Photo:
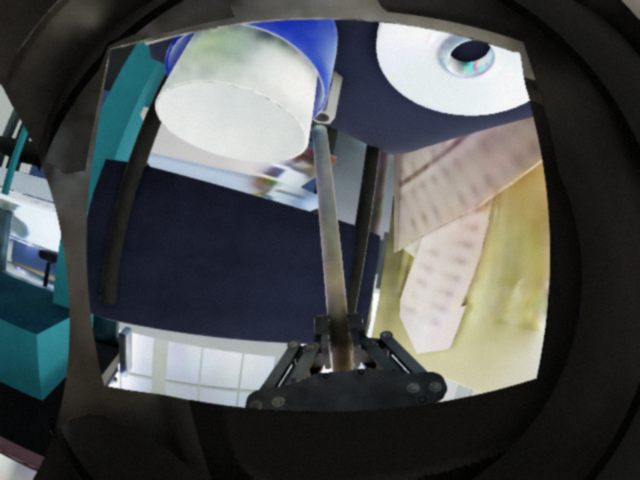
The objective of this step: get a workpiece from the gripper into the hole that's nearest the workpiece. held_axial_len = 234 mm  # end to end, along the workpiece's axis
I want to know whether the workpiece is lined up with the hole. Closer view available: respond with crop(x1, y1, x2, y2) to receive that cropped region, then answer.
crop(270, 70, 370, 170)
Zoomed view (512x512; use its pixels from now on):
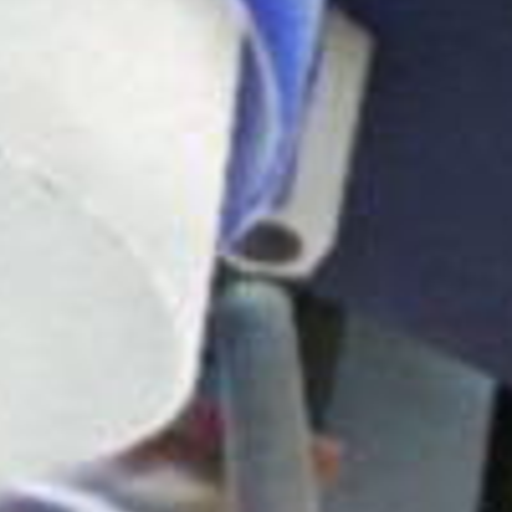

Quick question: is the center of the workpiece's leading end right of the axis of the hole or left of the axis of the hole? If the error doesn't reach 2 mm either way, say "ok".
ok

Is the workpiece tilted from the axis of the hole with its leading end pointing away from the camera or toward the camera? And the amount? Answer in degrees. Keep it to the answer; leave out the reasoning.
Away, 15°

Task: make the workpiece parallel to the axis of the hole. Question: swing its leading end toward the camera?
Yes

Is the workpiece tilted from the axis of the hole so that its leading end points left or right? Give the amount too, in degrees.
Left, 13°

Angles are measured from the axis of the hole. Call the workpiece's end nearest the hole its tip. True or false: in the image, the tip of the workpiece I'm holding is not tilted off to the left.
False

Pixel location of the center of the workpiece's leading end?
(251, 306)

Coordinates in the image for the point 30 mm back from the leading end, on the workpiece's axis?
(266, 442)

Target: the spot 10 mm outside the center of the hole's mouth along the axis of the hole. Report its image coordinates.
(253, 291)

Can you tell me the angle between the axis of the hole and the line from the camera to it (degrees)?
58°

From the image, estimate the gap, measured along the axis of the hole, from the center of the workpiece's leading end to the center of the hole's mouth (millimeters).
12.7 mm

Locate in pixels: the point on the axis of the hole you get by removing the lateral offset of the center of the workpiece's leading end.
(250, 304)

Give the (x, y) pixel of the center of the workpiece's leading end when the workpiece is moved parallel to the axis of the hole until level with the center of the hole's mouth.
(264, 245)
